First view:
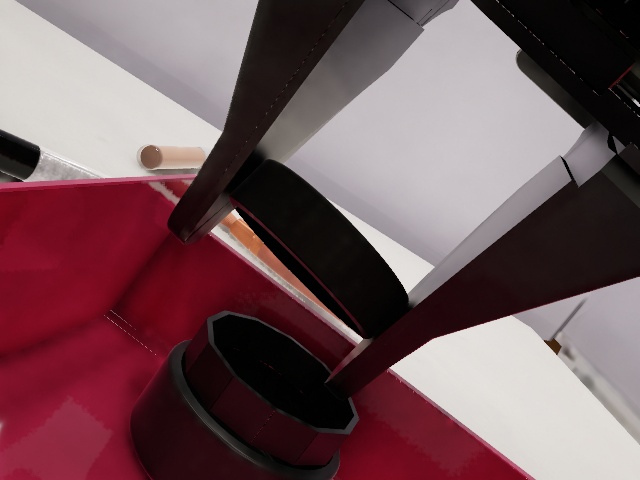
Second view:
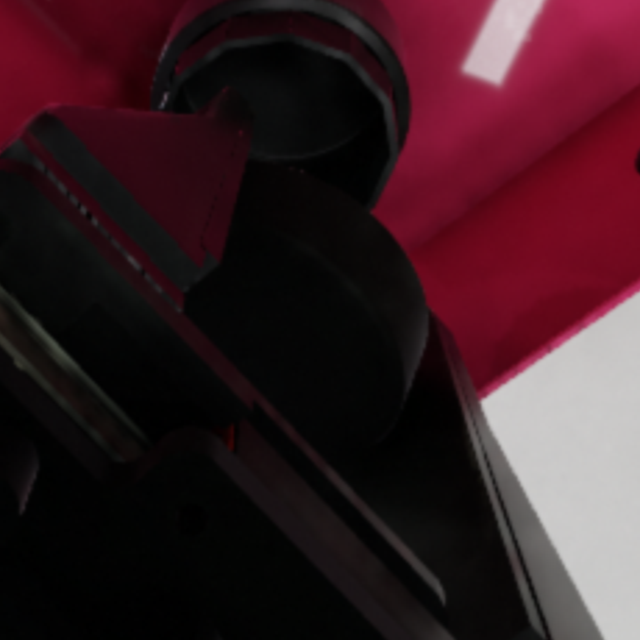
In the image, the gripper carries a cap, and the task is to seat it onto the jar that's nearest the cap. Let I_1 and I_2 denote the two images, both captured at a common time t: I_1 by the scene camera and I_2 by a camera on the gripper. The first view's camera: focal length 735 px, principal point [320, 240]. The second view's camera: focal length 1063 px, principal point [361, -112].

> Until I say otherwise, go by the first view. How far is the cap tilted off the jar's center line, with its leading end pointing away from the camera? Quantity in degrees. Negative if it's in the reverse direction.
-19
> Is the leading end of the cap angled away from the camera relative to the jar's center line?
No
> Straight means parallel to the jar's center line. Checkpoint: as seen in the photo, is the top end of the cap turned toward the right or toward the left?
right
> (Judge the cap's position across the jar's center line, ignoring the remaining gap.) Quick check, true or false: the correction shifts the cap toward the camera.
True
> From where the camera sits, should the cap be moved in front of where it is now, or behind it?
in front
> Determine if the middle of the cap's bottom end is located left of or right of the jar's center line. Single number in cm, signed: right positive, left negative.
-1.1
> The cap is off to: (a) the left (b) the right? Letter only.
a
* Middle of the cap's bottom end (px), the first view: [297, 270]
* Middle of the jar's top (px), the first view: [284, 369]
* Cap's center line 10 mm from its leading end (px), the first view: [327, 240]
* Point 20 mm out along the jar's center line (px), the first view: [335, 300]
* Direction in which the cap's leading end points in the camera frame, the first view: [-0.71, 0.69, -0.12]
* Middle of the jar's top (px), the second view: [276, 144]
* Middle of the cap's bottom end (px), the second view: [283, 281]
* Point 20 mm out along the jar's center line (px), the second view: [268, 215]
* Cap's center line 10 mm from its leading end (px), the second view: [257, 330]
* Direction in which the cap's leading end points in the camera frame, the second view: [0.33, -0.40, 0.85]
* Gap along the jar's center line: 1.8 cm
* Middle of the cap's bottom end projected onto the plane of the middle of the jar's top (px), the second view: [289, 212]
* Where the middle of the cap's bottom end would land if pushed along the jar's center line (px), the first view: [254, 331]
